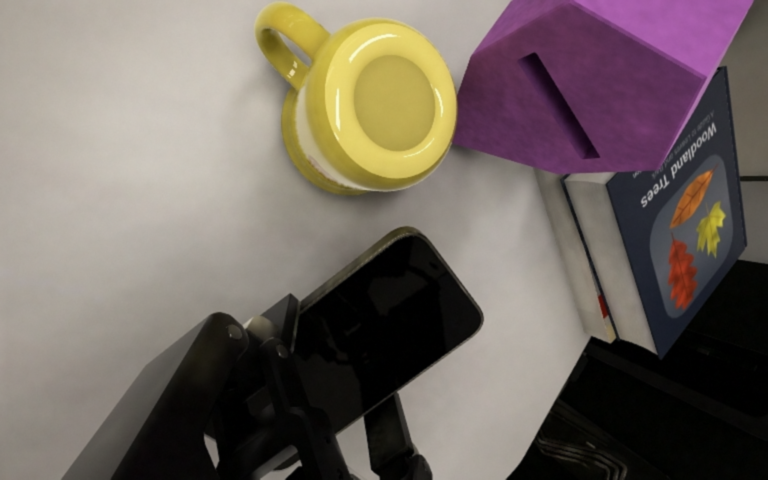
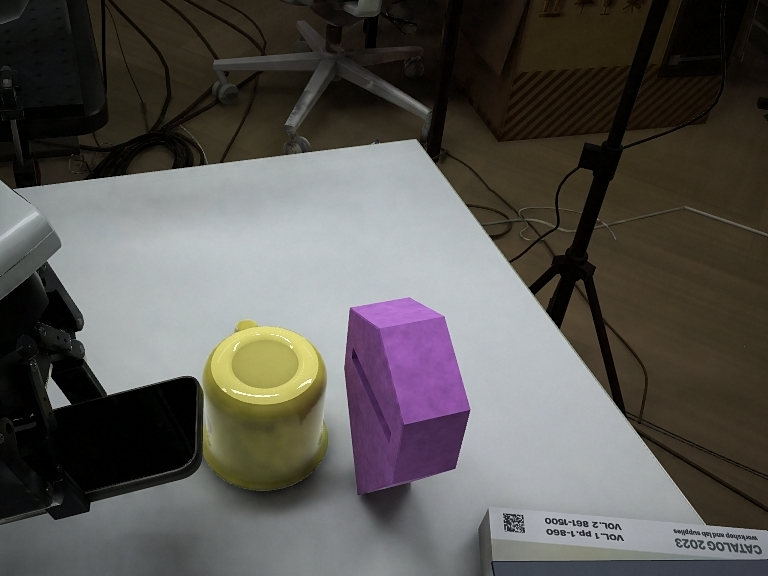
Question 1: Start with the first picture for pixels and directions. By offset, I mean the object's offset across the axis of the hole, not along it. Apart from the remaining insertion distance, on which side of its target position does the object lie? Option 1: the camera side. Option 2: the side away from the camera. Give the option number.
1
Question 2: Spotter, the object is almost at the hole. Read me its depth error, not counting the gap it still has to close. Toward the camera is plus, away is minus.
+4.9 mm
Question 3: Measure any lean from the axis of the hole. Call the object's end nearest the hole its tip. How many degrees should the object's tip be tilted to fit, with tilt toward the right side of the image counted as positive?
-19°
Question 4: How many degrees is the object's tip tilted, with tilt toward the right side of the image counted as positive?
19°
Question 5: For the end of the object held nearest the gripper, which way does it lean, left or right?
left
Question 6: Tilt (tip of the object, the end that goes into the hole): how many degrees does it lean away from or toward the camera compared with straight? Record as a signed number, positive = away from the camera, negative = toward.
-7°
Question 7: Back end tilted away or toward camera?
away
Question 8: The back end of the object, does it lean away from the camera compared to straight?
Yes
